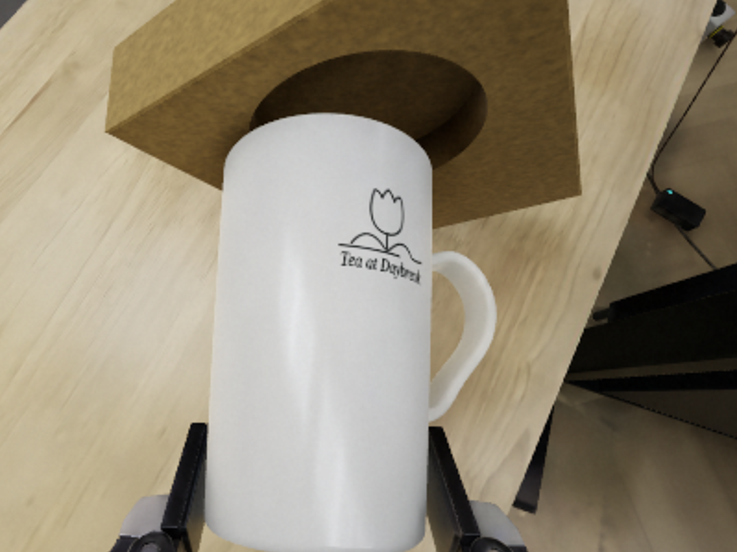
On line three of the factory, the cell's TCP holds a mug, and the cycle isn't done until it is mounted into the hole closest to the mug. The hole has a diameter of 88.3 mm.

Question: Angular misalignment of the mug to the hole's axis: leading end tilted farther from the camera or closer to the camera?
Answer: farther

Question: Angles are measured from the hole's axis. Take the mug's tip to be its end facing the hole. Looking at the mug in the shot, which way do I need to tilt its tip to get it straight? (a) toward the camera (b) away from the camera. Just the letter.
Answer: a

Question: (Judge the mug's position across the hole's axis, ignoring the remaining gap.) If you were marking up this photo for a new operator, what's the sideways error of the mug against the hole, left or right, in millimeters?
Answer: Left, 16 mm

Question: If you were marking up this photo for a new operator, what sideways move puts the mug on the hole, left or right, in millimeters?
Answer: Right, 16 mm

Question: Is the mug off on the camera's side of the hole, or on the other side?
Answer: the other side

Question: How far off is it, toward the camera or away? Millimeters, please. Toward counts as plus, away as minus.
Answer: -16 mm

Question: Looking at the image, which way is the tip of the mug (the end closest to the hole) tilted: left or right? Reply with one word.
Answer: right

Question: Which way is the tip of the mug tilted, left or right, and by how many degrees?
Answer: Right, 4 degrees

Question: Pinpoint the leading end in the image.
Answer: (326, 181)

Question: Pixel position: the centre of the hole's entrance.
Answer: (363, 138)

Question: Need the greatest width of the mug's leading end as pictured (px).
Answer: 207 px

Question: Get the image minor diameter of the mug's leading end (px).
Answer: 115 px

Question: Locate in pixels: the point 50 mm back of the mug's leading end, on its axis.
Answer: (322, 294)

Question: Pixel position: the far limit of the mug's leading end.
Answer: (332, 226)

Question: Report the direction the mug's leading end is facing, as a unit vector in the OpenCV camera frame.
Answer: [0.05, -0.94, 0.35]

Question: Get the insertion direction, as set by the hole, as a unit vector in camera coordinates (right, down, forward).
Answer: [-0.03, -0.96, 0.27]

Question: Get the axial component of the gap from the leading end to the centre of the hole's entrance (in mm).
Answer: 9 mm

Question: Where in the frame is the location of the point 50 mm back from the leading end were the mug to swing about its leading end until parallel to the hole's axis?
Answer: (332, 297)

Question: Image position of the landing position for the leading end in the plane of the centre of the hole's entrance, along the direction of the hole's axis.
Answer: (325, 162)

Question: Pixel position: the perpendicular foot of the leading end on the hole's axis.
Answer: (365, 157)

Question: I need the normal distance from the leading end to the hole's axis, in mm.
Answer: 23 mm
